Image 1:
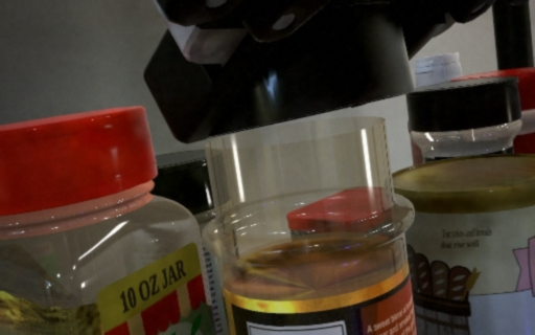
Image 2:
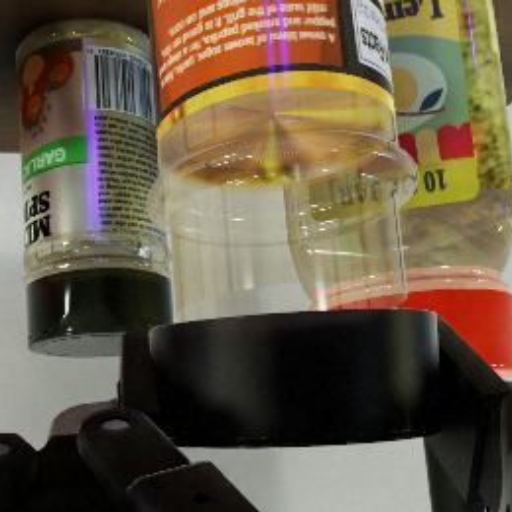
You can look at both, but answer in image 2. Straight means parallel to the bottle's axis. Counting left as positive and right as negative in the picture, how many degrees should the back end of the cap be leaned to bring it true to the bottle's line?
-1.8°

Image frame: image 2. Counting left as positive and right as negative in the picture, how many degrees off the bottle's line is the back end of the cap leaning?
1.8°

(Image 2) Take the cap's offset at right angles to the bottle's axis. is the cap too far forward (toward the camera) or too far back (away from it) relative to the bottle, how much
too far forward, 3.4 mm

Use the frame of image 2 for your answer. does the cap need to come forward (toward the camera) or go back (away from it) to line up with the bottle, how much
back, 3.4 mm

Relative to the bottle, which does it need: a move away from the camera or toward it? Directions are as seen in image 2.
away

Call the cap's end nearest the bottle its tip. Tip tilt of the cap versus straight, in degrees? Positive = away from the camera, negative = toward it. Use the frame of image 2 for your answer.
-6.6°

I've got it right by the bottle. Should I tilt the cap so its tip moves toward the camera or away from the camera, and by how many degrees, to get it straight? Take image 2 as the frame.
Tip away from the camera, 6.6°
